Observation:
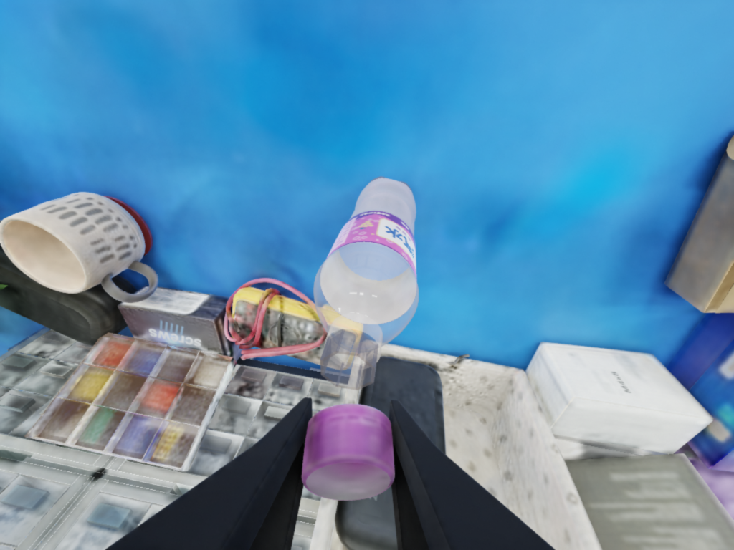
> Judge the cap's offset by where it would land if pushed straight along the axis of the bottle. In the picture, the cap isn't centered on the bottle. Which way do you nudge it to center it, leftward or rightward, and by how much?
Leftward, 5.4 mm
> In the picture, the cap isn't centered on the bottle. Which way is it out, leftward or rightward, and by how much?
Rightward, 5.4 mm
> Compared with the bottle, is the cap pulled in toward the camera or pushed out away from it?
Pushed out
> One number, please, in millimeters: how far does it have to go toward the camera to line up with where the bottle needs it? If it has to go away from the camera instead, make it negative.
+2.3 mm
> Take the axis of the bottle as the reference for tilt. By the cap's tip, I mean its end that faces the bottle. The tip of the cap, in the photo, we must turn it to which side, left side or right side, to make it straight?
right
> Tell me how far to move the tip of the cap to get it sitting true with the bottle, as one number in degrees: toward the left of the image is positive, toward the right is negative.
-10°
